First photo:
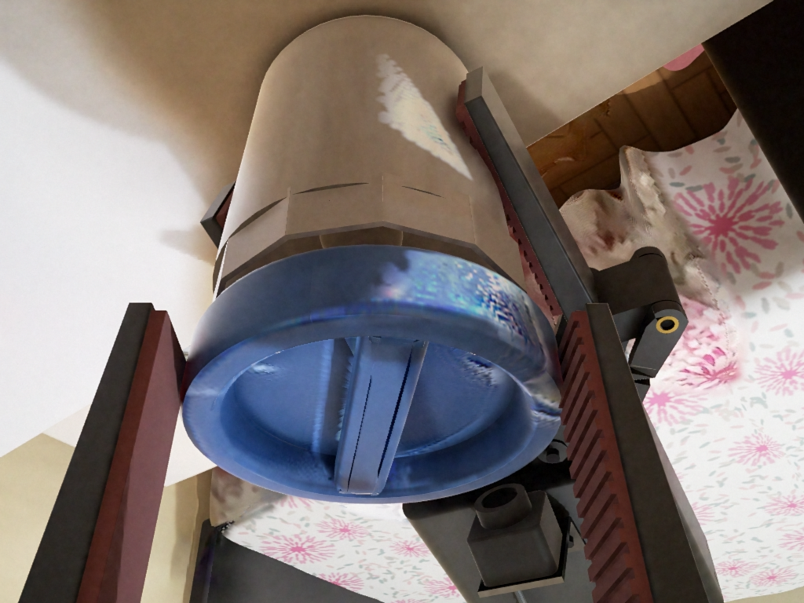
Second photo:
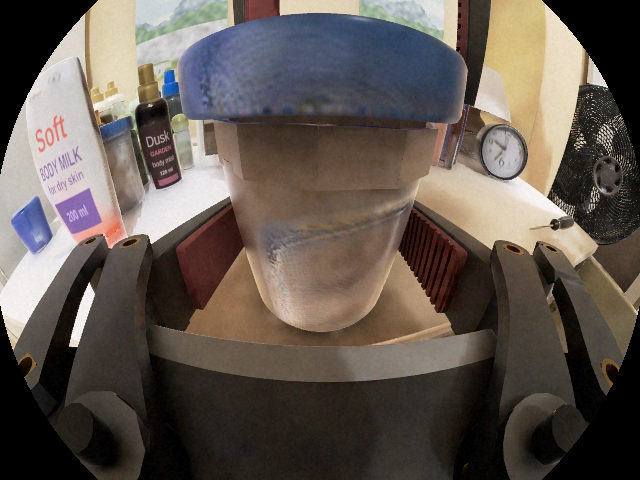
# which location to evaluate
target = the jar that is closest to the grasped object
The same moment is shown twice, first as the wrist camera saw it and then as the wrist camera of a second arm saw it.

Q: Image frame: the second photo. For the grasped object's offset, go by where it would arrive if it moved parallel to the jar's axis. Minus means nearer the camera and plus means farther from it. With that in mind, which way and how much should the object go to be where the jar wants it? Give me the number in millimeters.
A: +5.3 mm
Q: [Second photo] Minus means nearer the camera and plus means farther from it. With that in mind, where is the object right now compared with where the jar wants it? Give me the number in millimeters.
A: -5.3 mm
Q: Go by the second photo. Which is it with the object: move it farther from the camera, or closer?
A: Move it farther from the camera, 5.3 mm.
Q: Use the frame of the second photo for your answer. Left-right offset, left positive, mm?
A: 1.6 mm
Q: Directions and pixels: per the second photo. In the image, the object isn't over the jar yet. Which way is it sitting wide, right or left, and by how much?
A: Left, 1.6 mm
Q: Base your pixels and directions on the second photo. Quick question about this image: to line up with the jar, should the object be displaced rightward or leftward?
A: It should be displaced rightward.
